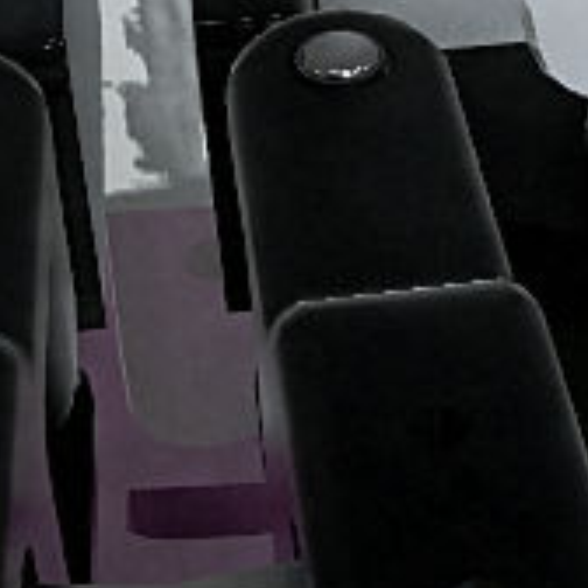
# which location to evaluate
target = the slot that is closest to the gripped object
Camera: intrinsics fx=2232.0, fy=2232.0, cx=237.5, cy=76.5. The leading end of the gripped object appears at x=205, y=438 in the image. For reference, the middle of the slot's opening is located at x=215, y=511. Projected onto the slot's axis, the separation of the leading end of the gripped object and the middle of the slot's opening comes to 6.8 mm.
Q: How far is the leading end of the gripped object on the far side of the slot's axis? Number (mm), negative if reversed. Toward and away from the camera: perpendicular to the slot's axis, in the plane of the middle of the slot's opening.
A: 2
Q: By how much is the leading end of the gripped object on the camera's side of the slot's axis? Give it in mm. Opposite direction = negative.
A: -2
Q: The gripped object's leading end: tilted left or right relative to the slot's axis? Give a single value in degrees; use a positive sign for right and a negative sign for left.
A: 0
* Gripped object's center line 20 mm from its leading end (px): x=186, y=270
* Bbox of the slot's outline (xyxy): [126, 480, 303, 539]
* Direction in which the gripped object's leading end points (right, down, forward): [0.07, 0.78, 0.62]
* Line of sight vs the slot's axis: 42°
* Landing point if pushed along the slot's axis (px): x=211, y=492
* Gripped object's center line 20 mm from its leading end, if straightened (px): x=186, y=266
